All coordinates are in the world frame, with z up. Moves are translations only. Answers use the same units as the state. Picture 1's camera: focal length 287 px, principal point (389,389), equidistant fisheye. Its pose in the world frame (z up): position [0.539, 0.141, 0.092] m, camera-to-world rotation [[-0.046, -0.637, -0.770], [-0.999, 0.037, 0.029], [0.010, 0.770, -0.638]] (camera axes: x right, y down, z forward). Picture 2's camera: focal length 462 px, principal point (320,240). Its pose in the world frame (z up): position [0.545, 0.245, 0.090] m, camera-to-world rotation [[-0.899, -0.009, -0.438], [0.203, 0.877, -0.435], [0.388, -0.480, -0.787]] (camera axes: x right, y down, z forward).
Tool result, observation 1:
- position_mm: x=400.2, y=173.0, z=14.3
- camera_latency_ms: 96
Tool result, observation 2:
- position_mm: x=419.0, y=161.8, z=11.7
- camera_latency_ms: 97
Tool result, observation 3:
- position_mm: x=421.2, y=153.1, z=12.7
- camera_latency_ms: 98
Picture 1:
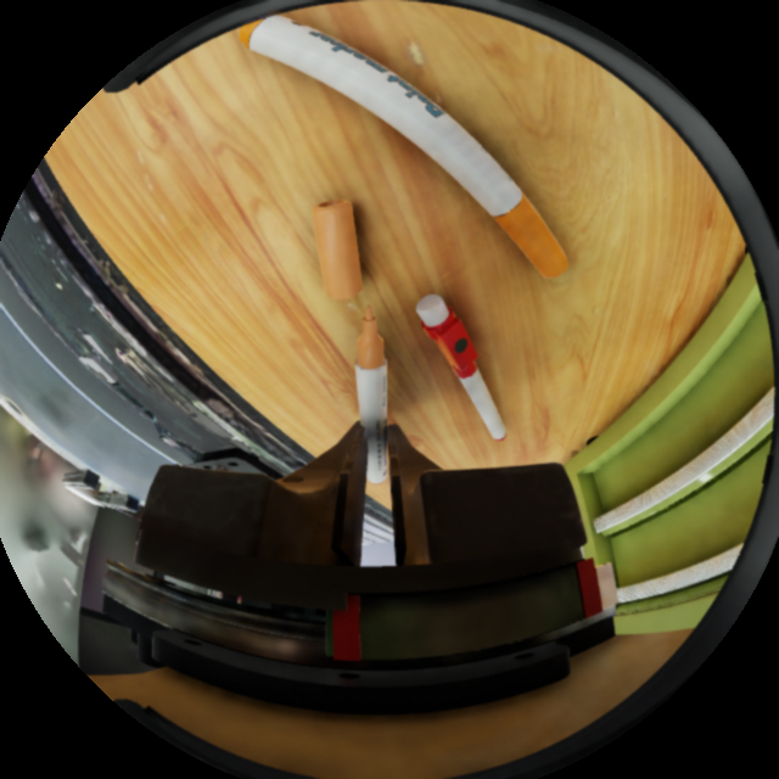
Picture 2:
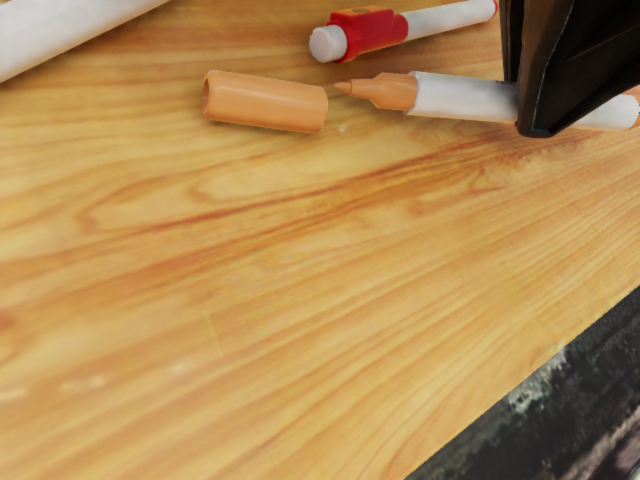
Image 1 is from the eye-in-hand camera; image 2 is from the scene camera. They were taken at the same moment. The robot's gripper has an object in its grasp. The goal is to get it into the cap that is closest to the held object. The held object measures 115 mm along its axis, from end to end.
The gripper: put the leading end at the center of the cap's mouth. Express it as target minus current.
x=5.5, y=8.1, z=-2.5
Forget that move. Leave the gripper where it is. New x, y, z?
x=421.2, y=153.1, z=12.7
